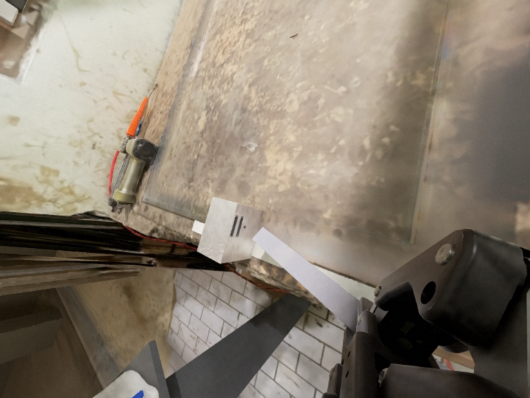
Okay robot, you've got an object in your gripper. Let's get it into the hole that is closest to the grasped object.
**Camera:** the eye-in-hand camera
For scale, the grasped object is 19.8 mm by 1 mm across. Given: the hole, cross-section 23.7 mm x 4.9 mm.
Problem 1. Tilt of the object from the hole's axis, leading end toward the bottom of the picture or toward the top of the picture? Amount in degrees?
Up, 15 degrees
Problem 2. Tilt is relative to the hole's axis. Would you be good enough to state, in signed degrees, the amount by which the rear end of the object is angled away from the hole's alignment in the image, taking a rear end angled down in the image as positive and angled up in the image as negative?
+15°
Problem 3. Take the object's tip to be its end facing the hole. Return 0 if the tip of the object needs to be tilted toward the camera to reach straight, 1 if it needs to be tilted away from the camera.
0
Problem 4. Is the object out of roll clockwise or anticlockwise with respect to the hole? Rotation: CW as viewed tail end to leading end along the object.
Clockwise
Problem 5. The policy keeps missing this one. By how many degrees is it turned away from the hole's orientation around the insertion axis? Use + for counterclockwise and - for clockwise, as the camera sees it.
-25°
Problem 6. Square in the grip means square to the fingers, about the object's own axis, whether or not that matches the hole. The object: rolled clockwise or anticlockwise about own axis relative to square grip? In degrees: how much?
Clockwise, 24 degrees
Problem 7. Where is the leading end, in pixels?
(257, 233)
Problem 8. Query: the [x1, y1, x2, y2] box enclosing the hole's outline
[236, 217, 243, 235]
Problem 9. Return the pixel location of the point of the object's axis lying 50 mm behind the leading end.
(285, 256)
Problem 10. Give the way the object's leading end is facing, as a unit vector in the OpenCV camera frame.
[-0.61, -0.34, 0.72]
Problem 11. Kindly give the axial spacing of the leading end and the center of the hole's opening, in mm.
29 mm
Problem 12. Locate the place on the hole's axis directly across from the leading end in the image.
(257, 232)
